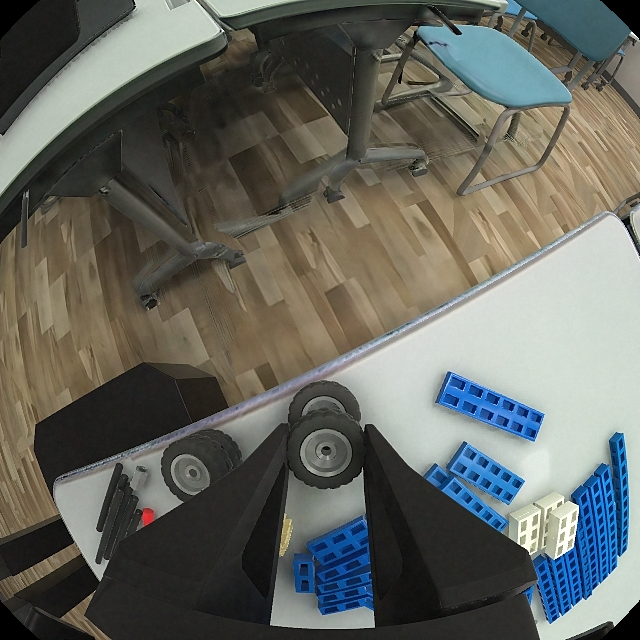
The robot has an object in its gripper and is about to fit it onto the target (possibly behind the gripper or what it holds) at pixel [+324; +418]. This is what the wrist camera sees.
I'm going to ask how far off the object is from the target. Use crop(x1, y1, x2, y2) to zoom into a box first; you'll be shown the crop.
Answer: crop(260, 360, 430, 530)
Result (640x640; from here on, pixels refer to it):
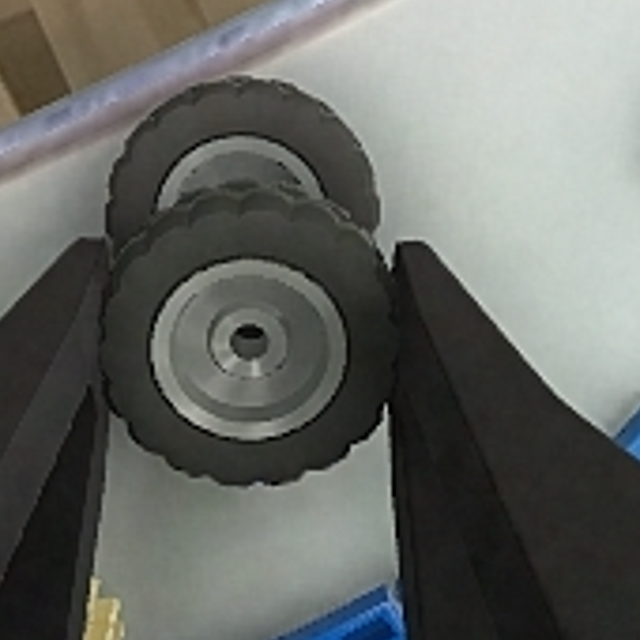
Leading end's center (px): (251, 313)
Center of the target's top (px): (241, 220)
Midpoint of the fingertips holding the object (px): (250, 287)
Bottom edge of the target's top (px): (240, 350)
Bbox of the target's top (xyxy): [106, 87, 376, 349]
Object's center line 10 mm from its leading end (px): (249, 341)
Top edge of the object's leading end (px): (251, 176)
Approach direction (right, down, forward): [0.05, 0.16, 0.99]
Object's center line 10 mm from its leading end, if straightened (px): (248, 339)
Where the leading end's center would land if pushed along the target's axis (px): (252, 307)
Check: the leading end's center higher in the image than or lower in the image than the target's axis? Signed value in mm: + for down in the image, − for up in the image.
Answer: 10
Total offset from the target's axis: 10 mm
